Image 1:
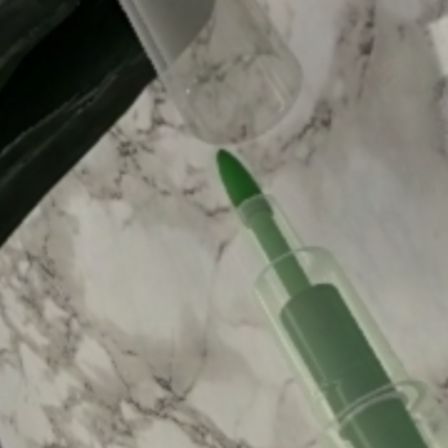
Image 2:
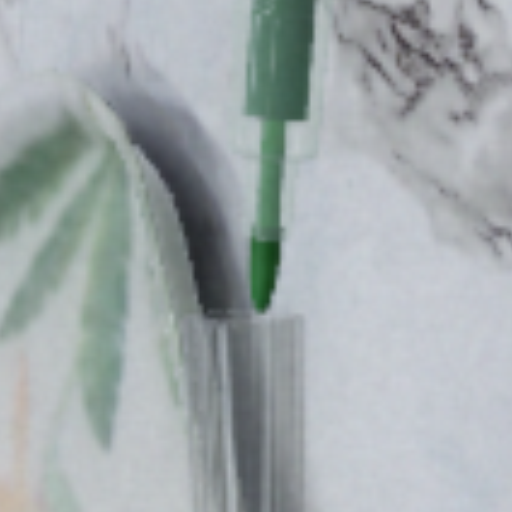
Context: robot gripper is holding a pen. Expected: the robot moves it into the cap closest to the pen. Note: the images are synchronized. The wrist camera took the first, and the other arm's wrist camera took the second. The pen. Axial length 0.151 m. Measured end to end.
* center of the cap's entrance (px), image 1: x=244, y=97
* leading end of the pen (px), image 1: x=219, y=149
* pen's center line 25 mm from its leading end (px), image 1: x=361, y=395
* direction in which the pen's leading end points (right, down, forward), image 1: [-0.48, -0.84, 0.26]
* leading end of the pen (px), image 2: x=260, y=314
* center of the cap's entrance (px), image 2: x=244, y=317
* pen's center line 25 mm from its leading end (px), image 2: x=284, y=4
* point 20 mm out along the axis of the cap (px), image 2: x=240, y=78
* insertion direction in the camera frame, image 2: [0.01, 0.99, 0.15]
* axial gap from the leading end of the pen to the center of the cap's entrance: 1 mm
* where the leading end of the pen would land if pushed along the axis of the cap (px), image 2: x=260, y=321
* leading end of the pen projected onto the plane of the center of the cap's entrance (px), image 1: x=216, y=144
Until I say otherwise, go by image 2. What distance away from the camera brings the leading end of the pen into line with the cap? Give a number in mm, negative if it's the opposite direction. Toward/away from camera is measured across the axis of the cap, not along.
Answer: 5
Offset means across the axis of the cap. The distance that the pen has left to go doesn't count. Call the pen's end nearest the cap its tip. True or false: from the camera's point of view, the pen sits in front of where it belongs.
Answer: True
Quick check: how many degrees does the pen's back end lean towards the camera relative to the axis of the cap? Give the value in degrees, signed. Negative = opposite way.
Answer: 2
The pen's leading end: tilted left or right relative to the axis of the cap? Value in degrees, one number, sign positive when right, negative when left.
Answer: -5
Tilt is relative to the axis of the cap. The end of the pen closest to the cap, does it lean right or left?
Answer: It leans left.
